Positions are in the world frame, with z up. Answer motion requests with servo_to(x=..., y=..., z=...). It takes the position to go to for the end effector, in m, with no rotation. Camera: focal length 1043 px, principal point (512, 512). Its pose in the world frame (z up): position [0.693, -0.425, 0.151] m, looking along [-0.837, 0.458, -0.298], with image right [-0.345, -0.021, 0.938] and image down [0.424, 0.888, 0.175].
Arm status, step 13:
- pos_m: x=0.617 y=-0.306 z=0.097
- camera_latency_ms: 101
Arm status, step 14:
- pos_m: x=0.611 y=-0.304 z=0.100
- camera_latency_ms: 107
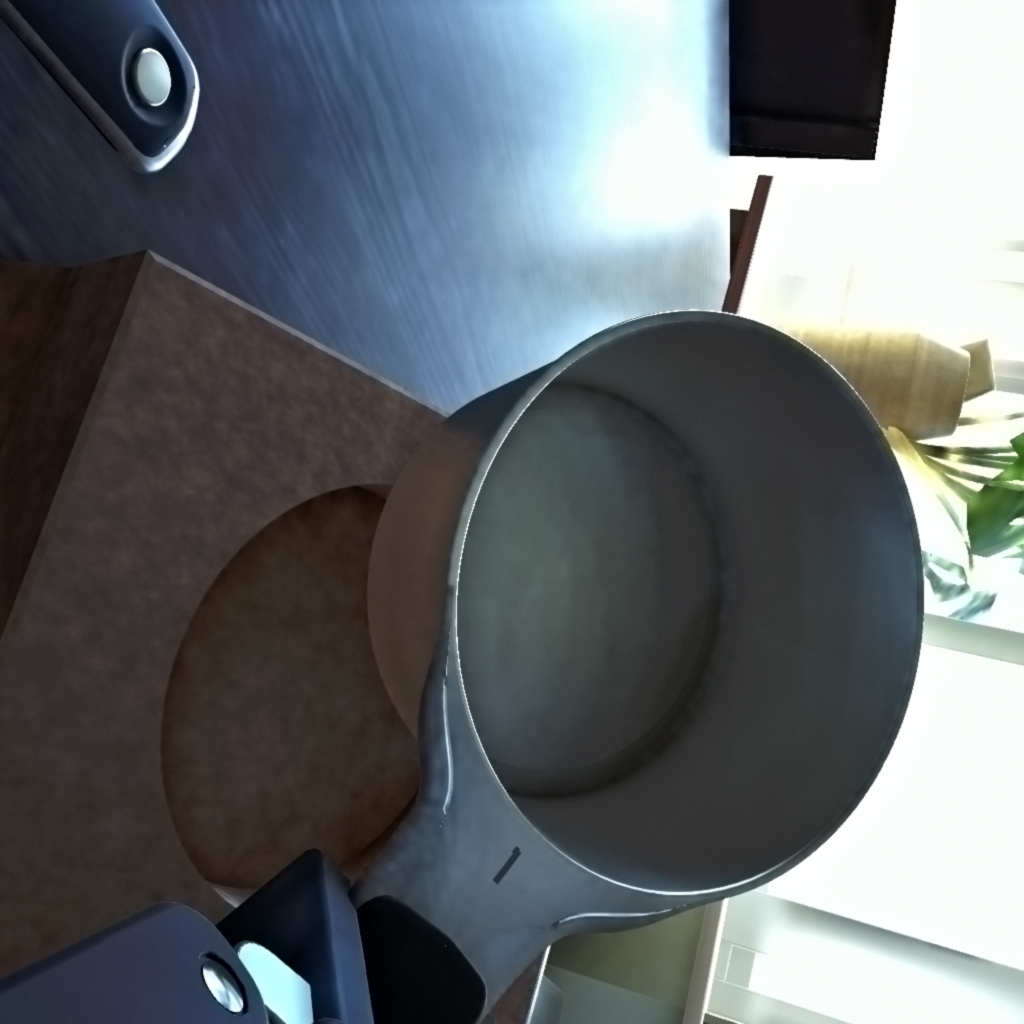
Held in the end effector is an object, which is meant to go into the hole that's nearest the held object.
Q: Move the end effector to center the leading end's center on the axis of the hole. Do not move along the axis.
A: servo_to(x=0.641, y=-0.290, z=0.091)
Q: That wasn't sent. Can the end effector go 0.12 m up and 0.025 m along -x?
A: servo_to(x=0.586, y=-0.304, z=0.220)
